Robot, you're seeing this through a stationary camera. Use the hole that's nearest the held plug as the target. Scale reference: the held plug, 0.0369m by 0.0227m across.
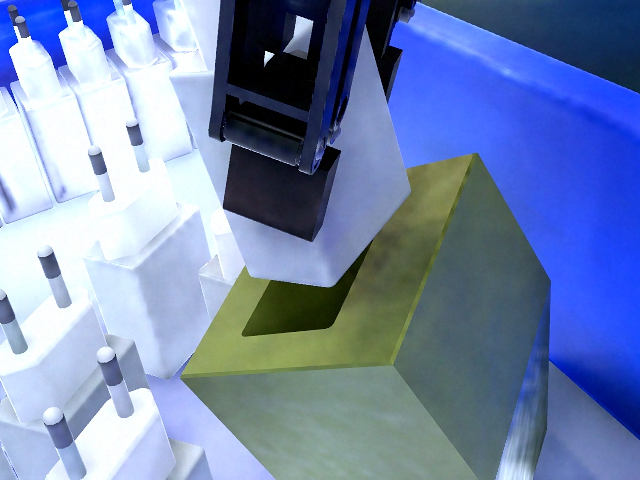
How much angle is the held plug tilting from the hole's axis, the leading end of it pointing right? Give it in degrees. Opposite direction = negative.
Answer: -15
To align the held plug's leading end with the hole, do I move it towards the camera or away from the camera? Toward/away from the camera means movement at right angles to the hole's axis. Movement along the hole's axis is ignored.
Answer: Away
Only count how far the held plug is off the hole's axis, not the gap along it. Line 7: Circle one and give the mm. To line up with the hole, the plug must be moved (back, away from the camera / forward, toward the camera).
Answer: Back, away from the camera, 9 mm
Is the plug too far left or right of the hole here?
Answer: right
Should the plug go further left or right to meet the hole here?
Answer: left
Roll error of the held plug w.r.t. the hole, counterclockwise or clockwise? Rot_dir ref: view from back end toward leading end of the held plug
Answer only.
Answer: Clockwise
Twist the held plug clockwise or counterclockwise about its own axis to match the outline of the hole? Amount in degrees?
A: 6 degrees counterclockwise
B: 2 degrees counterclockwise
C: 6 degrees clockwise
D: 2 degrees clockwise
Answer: A
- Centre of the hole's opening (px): [317, 266]
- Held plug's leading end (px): [333, 234]
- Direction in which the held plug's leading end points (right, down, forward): [0.28, 0.81, 0.51]
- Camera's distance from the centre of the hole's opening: 20.9 cm
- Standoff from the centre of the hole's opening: 9 mm
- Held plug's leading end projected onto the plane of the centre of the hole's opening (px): [354, 263]
